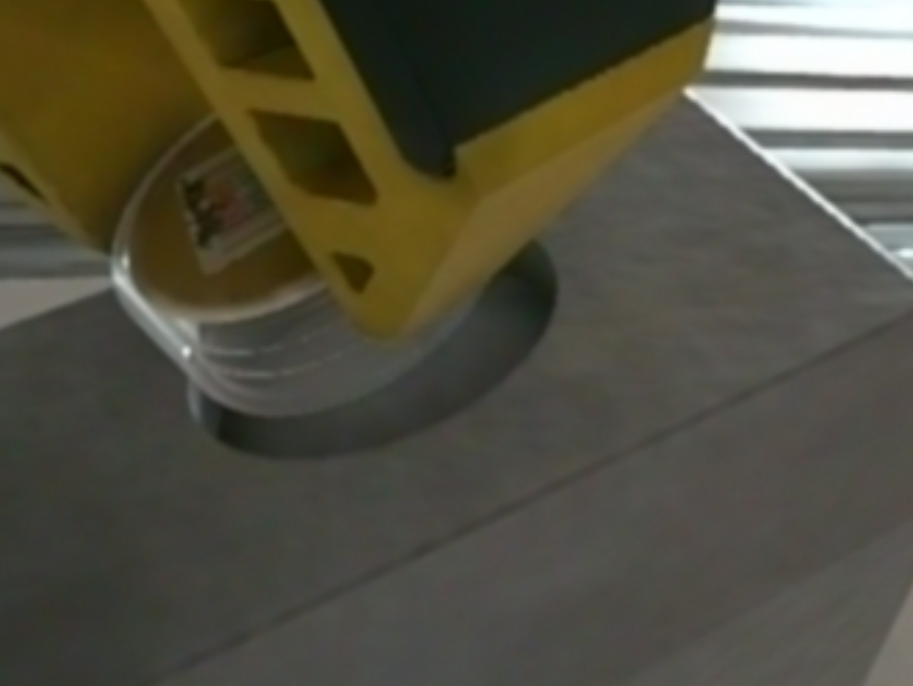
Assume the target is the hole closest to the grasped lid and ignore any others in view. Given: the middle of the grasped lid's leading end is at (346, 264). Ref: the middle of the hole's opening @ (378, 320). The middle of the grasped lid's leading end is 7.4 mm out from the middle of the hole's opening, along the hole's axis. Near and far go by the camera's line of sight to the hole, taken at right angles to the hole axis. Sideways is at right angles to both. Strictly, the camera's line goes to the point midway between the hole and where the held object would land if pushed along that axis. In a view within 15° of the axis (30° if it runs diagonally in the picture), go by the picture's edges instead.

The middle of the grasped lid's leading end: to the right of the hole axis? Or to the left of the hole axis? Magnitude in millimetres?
Left, 1.2 mm
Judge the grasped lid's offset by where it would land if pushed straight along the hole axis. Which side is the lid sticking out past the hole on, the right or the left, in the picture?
left
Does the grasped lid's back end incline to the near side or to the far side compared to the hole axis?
Near side
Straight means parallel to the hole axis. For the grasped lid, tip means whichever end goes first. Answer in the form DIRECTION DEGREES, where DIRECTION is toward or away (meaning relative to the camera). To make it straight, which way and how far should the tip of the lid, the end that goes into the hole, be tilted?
toward 10
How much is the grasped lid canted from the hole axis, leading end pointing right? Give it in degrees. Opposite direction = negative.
12
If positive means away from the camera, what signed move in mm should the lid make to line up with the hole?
-2.1 mm
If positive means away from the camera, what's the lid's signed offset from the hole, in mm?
+2.1 mm
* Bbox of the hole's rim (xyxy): [188, 215, 556, 458]
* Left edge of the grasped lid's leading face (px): (186, 353)
